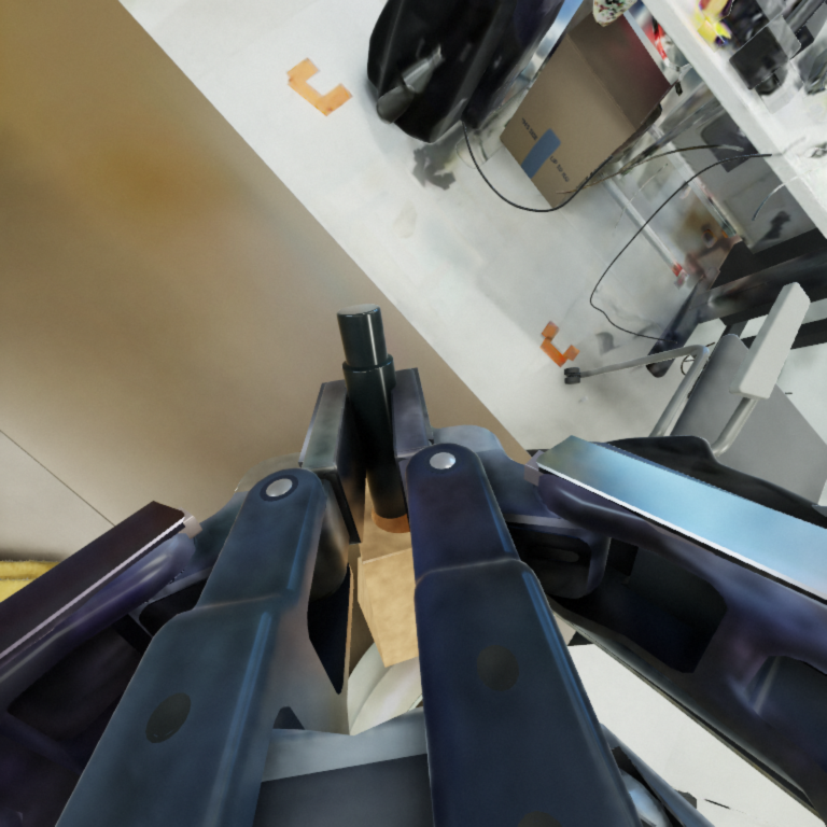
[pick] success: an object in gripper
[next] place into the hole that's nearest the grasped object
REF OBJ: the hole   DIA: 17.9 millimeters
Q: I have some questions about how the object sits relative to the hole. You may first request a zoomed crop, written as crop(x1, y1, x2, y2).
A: crop(240, 380, 460, 600)
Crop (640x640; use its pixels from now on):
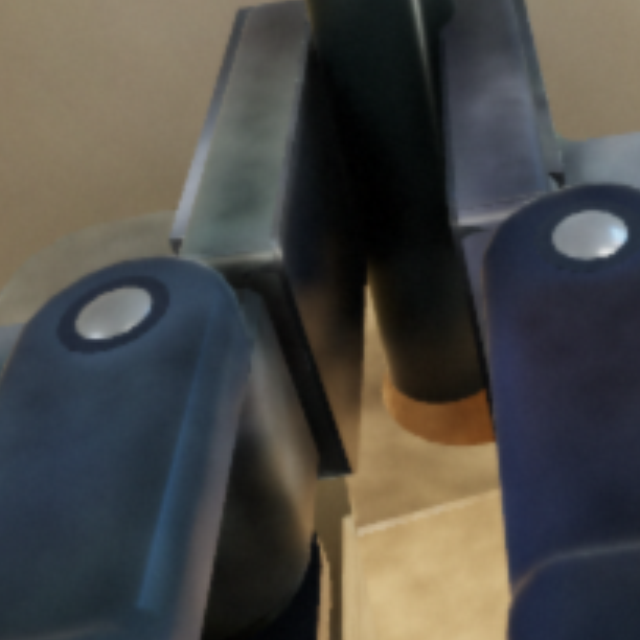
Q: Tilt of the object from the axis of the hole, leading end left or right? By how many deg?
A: Right, 2 deg
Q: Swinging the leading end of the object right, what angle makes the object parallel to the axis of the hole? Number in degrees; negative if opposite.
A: -2
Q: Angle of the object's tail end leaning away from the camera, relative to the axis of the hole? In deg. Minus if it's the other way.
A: -1
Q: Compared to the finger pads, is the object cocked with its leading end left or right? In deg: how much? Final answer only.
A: Left, 2 deg
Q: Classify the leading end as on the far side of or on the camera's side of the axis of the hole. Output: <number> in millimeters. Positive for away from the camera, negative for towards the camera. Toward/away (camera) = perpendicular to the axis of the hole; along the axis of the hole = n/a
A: +1.7
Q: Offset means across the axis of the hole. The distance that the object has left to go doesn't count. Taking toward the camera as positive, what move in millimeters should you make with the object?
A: 1.7 mm
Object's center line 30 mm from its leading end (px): (399, 101)
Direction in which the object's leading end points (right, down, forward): [0.11, 0.86, 0.49]
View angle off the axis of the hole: 47 deg
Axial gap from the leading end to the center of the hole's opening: 0.9 mm
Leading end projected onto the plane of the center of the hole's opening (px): (447, 367)
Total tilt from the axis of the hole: 2 deg
